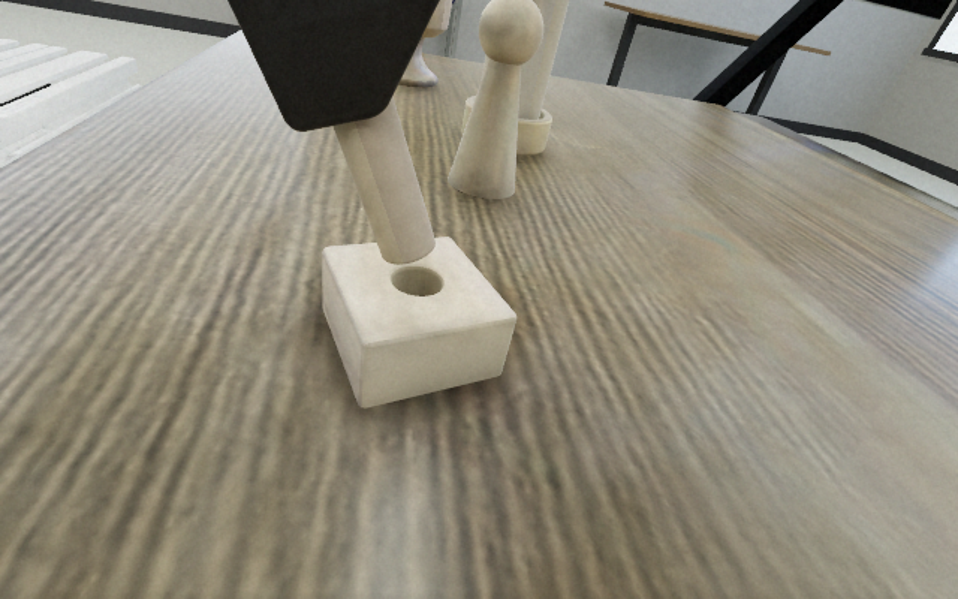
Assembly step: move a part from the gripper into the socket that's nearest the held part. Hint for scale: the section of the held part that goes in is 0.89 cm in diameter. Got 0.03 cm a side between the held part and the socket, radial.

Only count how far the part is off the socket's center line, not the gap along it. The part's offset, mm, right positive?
-2 mm
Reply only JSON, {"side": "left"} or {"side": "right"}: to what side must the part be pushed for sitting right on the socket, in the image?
{"side": "right"}
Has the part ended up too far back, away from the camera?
No
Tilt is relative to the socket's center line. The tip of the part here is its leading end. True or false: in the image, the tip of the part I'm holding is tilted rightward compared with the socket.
True
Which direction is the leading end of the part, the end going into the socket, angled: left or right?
right
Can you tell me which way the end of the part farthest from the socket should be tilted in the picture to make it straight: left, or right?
Right
